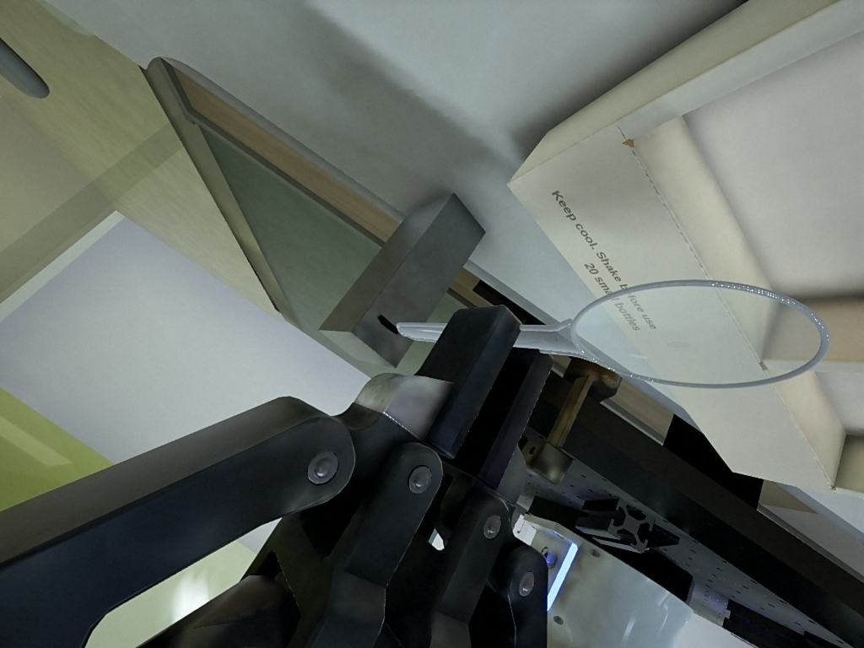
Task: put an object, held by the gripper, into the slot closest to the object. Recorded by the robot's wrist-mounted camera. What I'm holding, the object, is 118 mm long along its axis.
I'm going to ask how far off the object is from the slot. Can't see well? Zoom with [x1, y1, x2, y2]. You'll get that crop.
[340, 260, 450, 370]
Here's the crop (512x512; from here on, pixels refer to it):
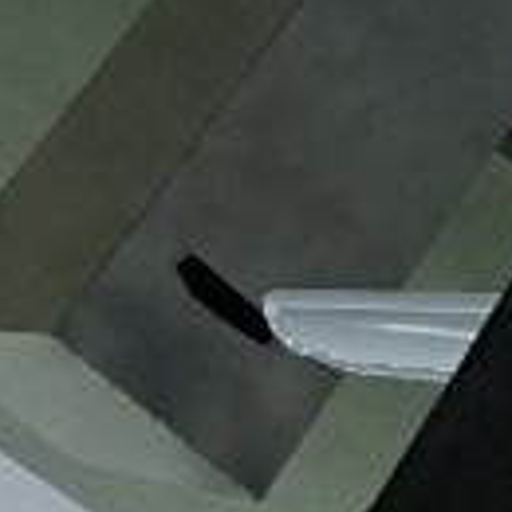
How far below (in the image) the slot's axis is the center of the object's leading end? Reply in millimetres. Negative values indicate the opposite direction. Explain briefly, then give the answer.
Leading end at (286, 333), slot at (225, 302)
Gap along the axis ≈ 7.1 mm
Pushed straight in, it lands at (247, 331)
Its miss has a component of 28.6 px down in the image
Scale that way ≈ 11.23 px/mm
Offset = 28.6 / 11.23 = 2.5 mm
Final answer: 2.5
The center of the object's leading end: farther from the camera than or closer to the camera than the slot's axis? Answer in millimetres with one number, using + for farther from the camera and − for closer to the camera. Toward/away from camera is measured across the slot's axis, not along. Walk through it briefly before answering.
Leading end at (286, 333), slot at (225, 302)
Gap along the axis ≈ 7.1 mm
Pushed straight in, it lands at (247, 331)
Its miss has a component of 22.9 px farther from the camera
Scale that way ≈ 10.13 px/mm
Offset = 22.9 / 10.13 = 2.3 mm
Final answer: 2.3
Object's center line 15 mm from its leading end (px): (380, 338)
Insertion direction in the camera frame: [-0.55, -0.01, 0.83]
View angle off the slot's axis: 27 degrees
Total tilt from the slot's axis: 1 degree
